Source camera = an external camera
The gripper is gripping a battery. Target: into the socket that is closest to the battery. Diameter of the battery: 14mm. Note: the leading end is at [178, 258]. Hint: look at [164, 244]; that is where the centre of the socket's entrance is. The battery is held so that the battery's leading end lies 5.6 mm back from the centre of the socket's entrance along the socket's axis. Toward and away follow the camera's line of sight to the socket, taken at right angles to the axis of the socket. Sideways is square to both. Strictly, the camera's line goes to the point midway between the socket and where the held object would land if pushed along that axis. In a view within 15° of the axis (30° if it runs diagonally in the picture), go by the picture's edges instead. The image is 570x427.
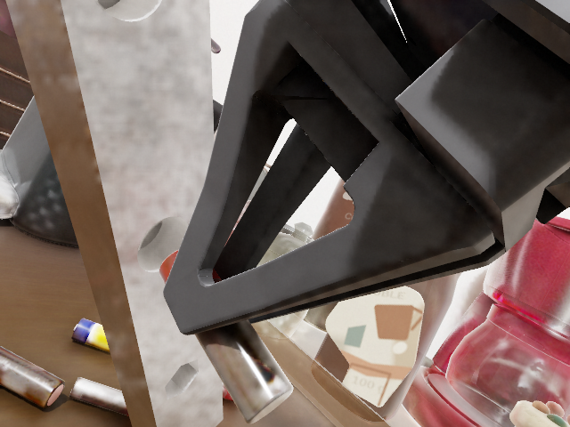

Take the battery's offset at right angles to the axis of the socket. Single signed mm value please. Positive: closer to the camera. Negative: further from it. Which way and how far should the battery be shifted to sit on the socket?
2.3
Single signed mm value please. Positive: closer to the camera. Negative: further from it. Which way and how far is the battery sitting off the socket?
-2.3
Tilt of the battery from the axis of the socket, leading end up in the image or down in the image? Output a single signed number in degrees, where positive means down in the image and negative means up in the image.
-18
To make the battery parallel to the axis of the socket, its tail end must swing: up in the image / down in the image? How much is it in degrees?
Up, 18 degrees
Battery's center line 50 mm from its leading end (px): [271, 406]
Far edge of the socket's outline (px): [180, 256]
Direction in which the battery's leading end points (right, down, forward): [-0.58, -0.68, 0.45]
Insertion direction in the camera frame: [-0.77, -0.42, 0.48]
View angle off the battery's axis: 60 degrees
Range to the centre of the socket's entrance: 13.0 cm
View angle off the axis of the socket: 50 degrees
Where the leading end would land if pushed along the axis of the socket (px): [166, 250]
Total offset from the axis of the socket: 2.5 mm
